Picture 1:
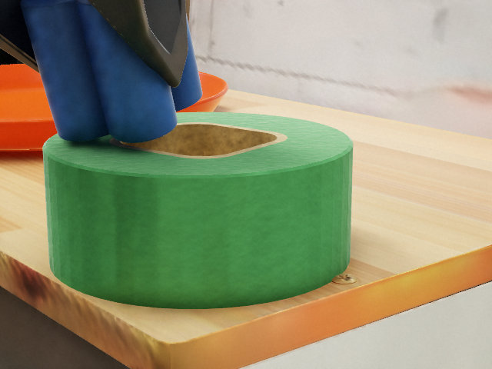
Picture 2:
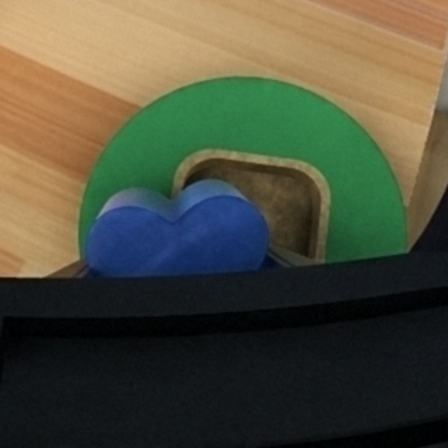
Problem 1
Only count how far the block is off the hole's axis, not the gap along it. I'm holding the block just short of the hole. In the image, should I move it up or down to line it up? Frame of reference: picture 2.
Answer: up
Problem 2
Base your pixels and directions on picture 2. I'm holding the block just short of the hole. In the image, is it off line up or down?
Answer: down
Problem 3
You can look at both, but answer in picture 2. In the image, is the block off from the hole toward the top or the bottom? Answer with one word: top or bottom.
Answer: bottom
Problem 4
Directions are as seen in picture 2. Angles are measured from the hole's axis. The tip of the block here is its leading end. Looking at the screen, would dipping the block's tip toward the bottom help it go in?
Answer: Yes
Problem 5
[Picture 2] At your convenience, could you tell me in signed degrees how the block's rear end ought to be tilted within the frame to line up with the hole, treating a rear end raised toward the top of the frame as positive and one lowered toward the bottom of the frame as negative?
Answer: +17°
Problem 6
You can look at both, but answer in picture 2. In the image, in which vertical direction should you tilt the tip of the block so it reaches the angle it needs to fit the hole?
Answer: Down
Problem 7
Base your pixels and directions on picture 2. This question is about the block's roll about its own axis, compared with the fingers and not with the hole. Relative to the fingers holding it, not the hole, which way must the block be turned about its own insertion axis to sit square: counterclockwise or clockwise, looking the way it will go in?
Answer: Clockwise
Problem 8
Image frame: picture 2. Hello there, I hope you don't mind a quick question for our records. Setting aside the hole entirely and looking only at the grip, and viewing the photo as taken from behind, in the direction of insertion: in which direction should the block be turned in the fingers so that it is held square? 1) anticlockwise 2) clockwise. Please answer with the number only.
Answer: 2
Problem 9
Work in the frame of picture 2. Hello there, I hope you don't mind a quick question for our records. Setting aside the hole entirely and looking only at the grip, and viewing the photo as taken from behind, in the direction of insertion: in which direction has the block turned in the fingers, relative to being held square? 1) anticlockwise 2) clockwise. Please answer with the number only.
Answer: 1
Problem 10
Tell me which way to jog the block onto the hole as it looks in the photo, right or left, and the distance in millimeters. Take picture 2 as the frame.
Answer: Right, 18.5 millimeters
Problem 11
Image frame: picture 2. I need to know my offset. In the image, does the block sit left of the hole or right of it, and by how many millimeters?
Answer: Left of it, 18.5 mm
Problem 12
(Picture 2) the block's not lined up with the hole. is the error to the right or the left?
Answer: to the left
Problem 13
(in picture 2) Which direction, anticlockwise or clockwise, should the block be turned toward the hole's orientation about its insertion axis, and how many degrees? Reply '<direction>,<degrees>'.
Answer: clockwise,16
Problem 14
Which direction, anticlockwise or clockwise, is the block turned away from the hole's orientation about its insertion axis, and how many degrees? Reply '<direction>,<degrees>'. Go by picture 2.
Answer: anticlockwise,16
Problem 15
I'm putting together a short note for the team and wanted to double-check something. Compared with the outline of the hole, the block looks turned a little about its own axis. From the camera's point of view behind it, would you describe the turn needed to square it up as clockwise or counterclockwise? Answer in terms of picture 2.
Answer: Clockwise
